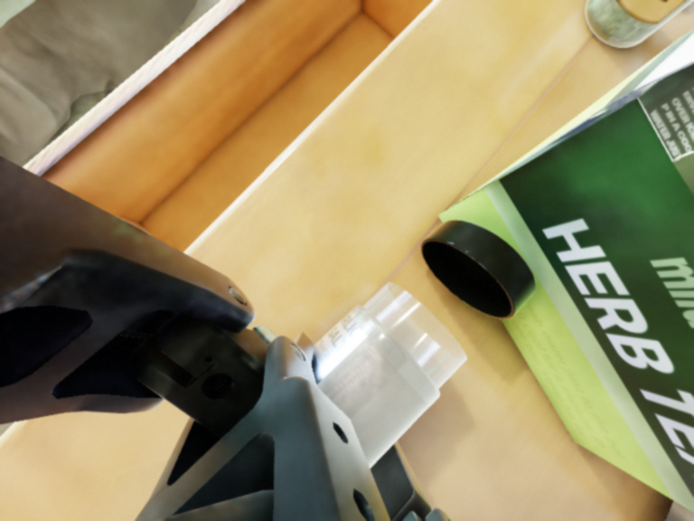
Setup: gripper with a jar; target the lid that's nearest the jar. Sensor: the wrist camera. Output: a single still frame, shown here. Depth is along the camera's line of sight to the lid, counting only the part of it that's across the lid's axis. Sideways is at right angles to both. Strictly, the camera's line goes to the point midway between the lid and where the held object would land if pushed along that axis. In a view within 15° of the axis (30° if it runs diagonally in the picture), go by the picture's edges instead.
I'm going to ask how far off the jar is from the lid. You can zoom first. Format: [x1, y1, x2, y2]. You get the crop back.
[310, 200, 580, 470]
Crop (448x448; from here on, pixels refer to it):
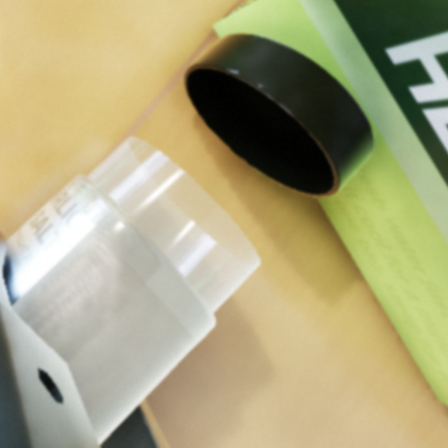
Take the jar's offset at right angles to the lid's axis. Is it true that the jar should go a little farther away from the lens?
Yes
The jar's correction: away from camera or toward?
Away from the camera.
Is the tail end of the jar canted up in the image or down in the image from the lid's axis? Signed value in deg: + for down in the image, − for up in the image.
-0.3
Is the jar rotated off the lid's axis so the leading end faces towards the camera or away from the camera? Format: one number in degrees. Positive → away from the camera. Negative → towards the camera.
0.5
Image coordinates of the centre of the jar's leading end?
(187, 198)
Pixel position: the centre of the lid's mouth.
(251, 131)
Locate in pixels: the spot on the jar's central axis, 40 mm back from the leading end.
(62, 321)
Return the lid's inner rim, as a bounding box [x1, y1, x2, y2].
[186, 68, 334, 194]
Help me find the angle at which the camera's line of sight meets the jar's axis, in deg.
79.8°
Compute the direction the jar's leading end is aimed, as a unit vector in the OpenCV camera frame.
[0.74, -0.66, 0.12]
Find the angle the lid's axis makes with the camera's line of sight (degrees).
68.8°
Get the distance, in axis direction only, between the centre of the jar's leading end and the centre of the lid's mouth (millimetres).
24.8 mm
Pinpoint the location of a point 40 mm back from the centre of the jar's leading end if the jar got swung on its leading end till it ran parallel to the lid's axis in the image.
(62, 322)
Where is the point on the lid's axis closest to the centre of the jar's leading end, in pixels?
(182, 198)
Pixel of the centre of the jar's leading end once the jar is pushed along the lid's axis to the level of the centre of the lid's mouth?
(259, 127)
